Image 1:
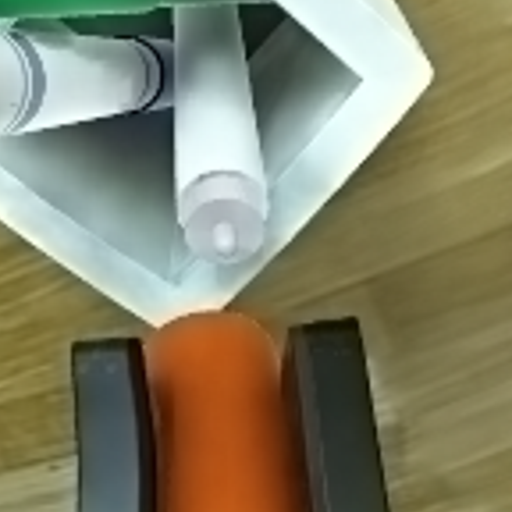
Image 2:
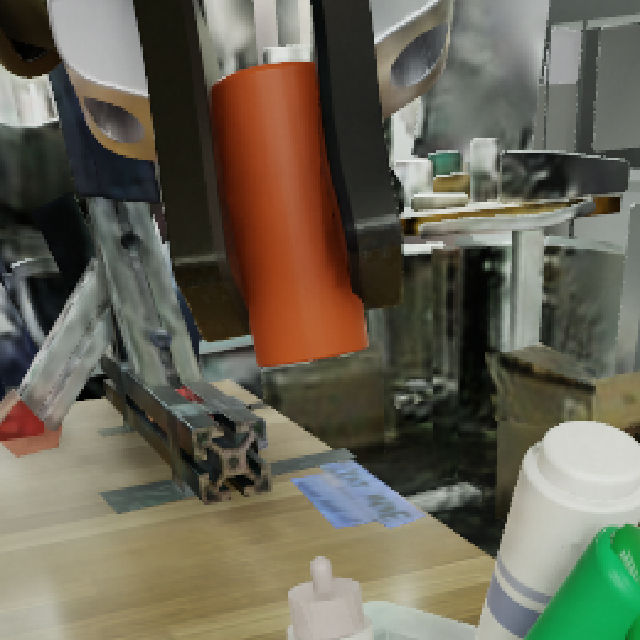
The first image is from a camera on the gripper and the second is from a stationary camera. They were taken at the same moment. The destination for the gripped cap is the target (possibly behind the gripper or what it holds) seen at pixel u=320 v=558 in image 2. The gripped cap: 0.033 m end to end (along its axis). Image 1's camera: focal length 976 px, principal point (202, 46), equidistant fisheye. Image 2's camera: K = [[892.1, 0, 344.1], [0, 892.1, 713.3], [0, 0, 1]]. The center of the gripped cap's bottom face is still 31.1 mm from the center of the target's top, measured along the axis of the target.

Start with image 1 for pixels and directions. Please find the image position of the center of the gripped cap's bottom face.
(208, 362)
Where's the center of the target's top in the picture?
(225, 250)
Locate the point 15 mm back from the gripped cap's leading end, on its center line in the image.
(218, 455)
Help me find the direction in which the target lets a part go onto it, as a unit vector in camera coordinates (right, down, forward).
[0.04, -0.28, 0.96]
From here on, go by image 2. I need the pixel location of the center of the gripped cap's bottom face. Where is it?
(313, 356)
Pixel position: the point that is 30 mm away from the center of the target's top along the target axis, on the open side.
(304, 362)
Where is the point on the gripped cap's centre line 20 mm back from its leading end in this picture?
(286, 194)
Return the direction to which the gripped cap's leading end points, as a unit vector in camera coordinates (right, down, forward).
[0.16, 0.89, 0.43]
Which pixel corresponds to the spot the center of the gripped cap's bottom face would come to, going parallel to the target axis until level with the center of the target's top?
(328, 563)
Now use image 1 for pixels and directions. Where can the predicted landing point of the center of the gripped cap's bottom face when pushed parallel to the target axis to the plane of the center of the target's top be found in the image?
(215, 238)
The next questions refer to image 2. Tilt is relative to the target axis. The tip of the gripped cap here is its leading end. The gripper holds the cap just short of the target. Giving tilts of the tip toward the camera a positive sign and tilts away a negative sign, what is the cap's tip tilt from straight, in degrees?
+7°
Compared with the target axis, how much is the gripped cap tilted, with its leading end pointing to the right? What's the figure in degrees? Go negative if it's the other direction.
5
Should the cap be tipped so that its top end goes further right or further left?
right
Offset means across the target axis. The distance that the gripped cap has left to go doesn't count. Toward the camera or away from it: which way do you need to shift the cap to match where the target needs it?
Away
